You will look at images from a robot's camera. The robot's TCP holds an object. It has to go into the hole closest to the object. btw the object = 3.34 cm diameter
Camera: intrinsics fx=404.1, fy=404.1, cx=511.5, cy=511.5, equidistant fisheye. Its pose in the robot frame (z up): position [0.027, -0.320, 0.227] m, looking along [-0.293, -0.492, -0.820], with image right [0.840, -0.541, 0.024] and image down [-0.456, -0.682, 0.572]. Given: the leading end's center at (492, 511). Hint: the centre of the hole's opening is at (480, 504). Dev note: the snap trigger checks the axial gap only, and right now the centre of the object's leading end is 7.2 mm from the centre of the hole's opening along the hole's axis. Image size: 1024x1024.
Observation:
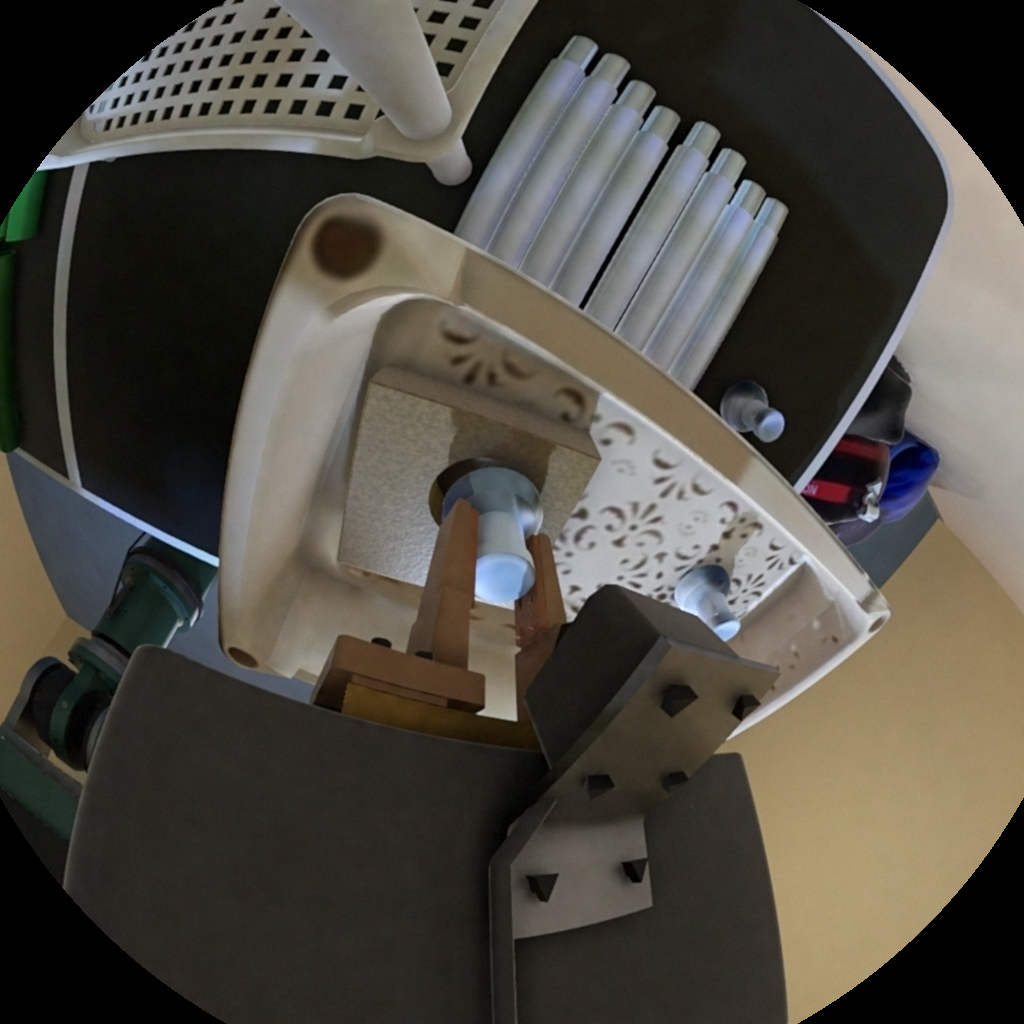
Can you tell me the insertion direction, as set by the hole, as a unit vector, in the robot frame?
[0.00, 0.00, -1.00]

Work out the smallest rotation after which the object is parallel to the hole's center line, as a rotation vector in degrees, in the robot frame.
[-2, -4, 0]

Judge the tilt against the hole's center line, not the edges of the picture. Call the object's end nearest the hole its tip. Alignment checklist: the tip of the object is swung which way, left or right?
left

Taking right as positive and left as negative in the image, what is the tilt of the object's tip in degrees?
-5°

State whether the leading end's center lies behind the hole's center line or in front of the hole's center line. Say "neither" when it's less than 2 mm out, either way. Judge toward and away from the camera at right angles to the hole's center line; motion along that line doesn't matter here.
In front

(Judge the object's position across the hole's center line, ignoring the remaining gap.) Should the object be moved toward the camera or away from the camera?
away from the camera

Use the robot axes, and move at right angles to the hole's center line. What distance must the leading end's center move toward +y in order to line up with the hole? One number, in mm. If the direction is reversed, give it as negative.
0.5

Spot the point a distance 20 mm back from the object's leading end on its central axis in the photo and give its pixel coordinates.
(496, 548)

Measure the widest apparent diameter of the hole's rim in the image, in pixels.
105

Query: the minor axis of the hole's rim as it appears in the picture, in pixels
87

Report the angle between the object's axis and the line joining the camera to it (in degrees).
35

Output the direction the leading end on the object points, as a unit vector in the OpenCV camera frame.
[-0.11, -0.57, 0.82]

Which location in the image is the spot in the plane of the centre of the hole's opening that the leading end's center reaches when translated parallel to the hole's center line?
(492, 499)
